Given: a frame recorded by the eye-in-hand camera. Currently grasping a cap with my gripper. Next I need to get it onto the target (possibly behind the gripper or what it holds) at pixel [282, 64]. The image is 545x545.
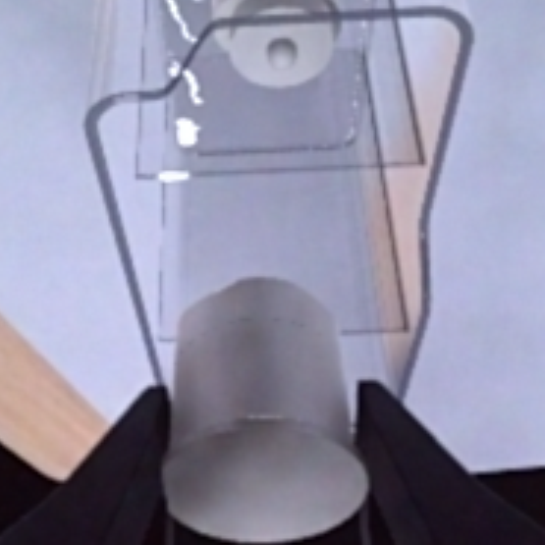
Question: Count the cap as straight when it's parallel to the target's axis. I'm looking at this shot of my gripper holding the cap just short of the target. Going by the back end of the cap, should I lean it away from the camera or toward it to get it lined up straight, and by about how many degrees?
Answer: Away from the camera, 13°

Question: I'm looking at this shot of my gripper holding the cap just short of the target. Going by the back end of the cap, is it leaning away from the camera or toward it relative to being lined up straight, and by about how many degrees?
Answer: Toward the camera, 13°

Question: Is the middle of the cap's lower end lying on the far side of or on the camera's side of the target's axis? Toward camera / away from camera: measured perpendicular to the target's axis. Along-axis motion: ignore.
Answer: Far side

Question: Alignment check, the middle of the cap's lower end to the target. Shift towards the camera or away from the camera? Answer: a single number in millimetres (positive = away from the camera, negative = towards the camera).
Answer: -1.4
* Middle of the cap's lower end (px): x=257, y=335
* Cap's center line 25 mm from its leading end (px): x=262, y=481
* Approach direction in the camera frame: [-0.02, -0.84, 0.54]
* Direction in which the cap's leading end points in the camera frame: [0.00, -0.70, 0.72]
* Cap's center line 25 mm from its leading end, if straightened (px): x=264, y=500
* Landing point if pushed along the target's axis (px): x=246, y=72
